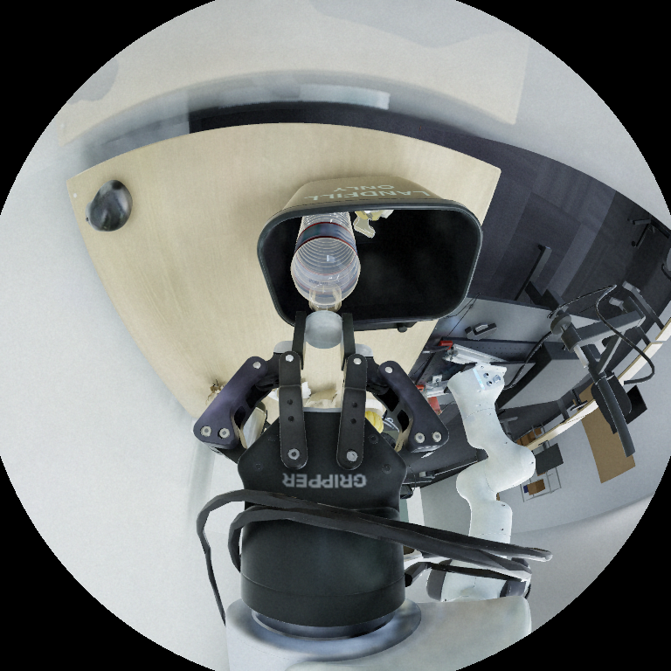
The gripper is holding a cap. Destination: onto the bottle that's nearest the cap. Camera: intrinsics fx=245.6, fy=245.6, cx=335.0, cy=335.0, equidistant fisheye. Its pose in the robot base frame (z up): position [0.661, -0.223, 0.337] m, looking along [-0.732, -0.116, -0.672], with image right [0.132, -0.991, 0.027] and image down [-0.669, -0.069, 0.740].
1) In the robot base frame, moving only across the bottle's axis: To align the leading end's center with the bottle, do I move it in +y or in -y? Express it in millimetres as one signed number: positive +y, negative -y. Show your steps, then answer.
Move right ≈ 0.9 mm, along [0.10, -1.00, 0.00]
Move away from the camera ≈ -3.9 mm, along [-1.00, -0.10, 0.00]
y: 0.9 × -1.0 + -3.9 × -0.1 = -0.5 mm
Final answer: -0.5
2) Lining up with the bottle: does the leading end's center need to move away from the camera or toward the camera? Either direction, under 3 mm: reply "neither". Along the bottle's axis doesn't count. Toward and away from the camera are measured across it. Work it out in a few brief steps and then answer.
Leading end at (323, 324), bottle at (325, 303)
Gap along the axis ≈ 19.3 mm
Pushed straight on, it lands at (324, 307)
Its miss has a component of 3.8 px away from the camera
Scale that way ≈ 0.98 px/mm
Offset = 3.8 / 0.98 = 3.9 mm
Final answer: toward
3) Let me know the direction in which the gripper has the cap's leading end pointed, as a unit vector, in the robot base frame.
[0.02, 0.00, -1.00]
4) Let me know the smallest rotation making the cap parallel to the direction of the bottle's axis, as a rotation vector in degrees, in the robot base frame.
[0, 1, 0]
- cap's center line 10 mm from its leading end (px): (323, 335)
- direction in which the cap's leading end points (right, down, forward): [-0.02, -0.75, 0.66]
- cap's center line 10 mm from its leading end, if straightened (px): (323, 335)
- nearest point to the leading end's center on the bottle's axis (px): (325, 321)
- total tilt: 1°
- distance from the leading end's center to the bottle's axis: 4.0 mm
